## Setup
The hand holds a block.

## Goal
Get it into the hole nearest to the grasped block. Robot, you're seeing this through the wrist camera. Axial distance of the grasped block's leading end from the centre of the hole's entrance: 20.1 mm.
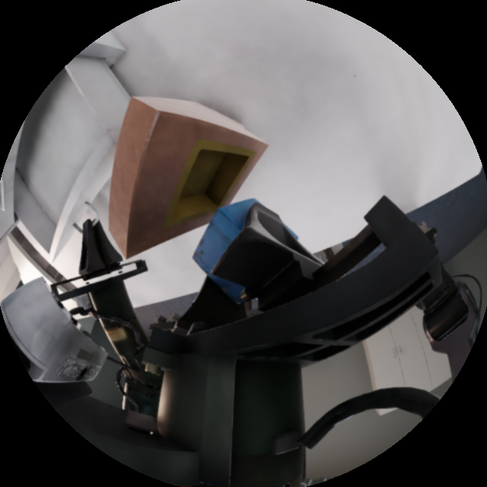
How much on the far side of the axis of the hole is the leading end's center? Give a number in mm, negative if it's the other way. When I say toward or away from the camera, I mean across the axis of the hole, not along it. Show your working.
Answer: Leading end at x=223, y=225, hole at x=211, y=185
Gap along the axis ≈ 20.1 mm
Pushed straight in, it lands at x=206, y=209
Its miss has a component of 12.7 px away from the camera
Scale that way ≈ 0.58 px/mm
Offset = 12.7 / 0.58 = 21.9 mm
Answer: 21.9
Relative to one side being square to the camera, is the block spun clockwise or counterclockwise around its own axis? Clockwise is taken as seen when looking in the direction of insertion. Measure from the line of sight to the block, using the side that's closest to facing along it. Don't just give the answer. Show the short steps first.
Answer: Across its leading end, its midline runs from x=211, y=246 to x=238, y=201
Square to the camera, that would run from x=202, y=249 to x=245, y=203
So it's rolled about 35° counterclockwise
Answer: counterclockwise
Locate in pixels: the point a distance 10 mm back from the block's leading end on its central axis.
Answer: x=232, y=234
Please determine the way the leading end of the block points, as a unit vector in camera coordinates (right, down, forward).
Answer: [-0.72, -0.68, 0.14]
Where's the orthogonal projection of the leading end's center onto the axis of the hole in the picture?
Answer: x=231, y=203
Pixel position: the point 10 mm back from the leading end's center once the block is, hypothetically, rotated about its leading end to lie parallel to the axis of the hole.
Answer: x=232, y=234
